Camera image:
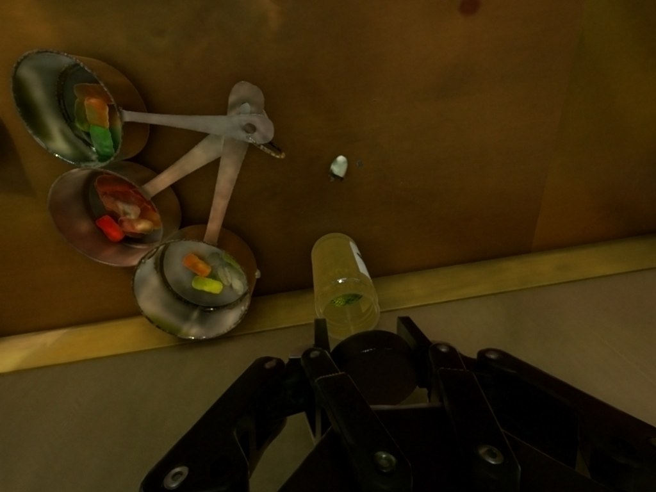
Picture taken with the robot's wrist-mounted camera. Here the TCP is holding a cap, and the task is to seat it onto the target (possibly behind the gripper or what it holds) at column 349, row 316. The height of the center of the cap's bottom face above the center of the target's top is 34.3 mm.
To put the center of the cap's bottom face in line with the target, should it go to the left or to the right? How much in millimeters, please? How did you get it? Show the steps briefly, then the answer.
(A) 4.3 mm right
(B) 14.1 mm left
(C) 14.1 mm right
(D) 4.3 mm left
Leading end at (369,362), target at (349,316)
Gap along the axis ≈ 34.3 mm
Pushed straight on, it lands at (357,318)
Its miss has a component of 7.0 px to the right
Scale that way ≈ 1.61 px/mm
Offset = 7.0 / 1.61 = 4.3 mm
So: D
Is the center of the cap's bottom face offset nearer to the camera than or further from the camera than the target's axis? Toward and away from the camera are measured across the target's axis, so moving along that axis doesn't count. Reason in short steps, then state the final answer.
Leading end at (369,362), target at (349,316)
Gap along the axis ≈ 34.3 mm
Pushed straight on, it lands at (357,318)
Its miss has a component of 3.4 px further from the camera
Scale that way ≈ 1.25 px/mm
Offset = 3.4 / 1.25 = 2.7 mm
So: further
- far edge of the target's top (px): (355,338)
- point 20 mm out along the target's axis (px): (355,340)
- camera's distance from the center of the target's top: 17.6 cm
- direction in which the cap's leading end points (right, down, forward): [-0.09, -0.43, 0.90]
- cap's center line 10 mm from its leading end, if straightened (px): (374,379)
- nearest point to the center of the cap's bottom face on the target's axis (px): (360,361)
